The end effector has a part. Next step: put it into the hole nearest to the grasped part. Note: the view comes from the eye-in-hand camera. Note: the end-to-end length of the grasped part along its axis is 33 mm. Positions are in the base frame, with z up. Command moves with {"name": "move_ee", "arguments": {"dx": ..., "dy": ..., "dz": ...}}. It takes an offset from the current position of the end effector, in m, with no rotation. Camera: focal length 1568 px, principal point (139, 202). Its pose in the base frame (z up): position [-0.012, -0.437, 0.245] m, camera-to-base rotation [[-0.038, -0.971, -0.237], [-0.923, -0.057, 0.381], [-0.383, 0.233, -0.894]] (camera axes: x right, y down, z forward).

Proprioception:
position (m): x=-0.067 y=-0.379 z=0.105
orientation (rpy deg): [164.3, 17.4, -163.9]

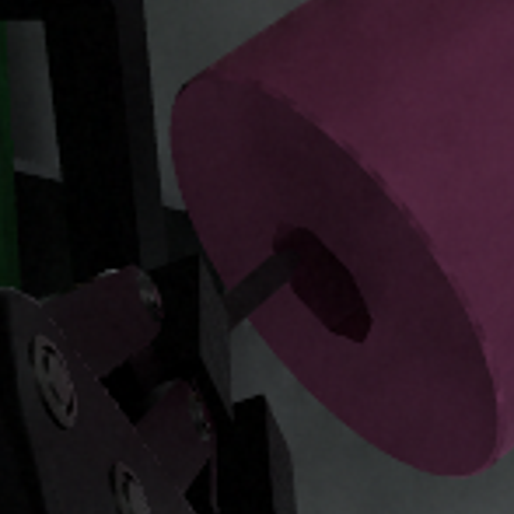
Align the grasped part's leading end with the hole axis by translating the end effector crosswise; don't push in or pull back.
{"name": "move_ee", "arguments": {"dx": -0.007, "dy": 0.001, "dz": -0.005}}
